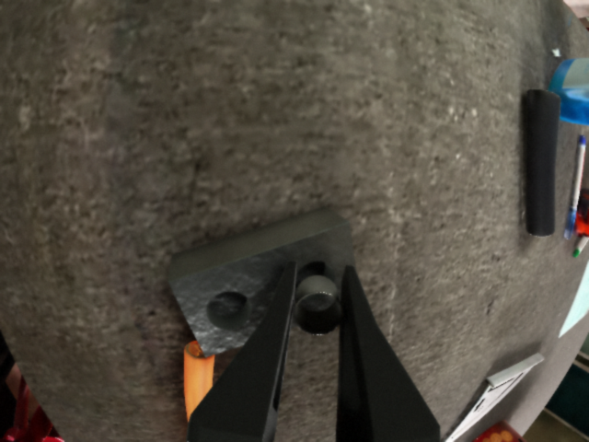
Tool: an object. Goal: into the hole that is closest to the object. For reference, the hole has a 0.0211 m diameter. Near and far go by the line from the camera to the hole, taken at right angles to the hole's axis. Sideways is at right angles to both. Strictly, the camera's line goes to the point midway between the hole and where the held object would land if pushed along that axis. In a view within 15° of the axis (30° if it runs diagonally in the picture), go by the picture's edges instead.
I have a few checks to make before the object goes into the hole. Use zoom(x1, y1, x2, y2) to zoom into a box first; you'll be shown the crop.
zoom(260, 260, 360, 360)
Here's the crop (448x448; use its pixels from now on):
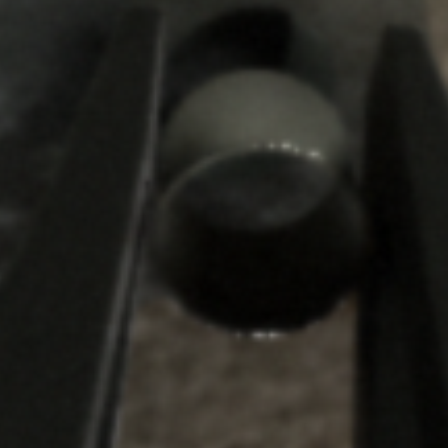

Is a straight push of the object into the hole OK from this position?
Not yet. Tilt the object's tail end 12 degrees right and 18 degrees away from the camera, pivoting on its leading end. Shift the object 2.7 mm right and 3.9 mm towards the camera. Then push it straight in.

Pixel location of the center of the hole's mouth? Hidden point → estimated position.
(243, 97)

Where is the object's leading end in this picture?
(254, 154)

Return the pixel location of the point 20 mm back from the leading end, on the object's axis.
(260, 241)

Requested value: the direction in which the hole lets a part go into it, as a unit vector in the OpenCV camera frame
[-0.30, -0.29, 0.91]

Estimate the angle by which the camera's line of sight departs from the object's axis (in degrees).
24 degrees

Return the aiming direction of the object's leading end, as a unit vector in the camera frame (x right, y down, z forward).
[0.04, -0.17, 0.98]

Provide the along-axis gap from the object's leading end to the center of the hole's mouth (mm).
3.8 mm

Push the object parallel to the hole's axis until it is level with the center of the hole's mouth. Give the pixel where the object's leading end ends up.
(240, 136)
